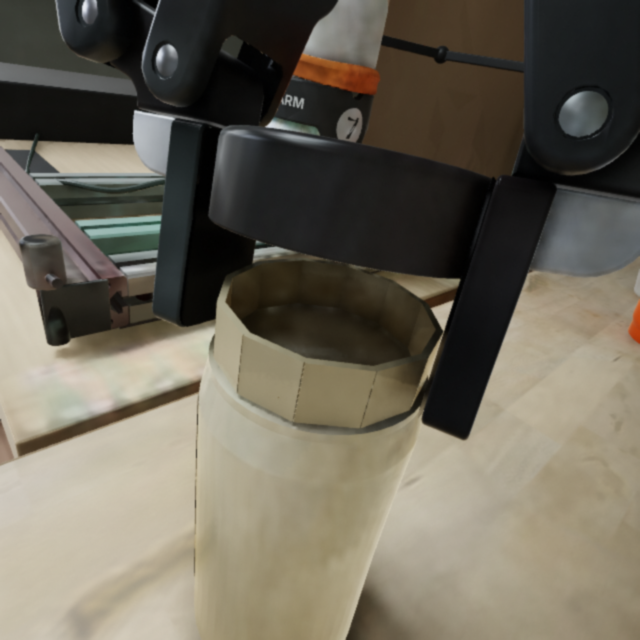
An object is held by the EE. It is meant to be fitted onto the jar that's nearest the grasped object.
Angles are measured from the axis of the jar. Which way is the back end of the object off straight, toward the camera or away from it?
Away from the camera, by 13°.

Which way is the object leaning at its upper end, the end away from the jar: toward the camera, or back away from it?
Back away from it

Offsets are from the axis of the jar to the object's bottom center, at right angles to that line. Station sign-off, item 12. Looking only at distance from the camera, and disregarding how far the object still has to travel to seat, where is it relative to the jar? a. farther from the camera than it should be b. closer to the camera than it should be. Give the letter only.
a
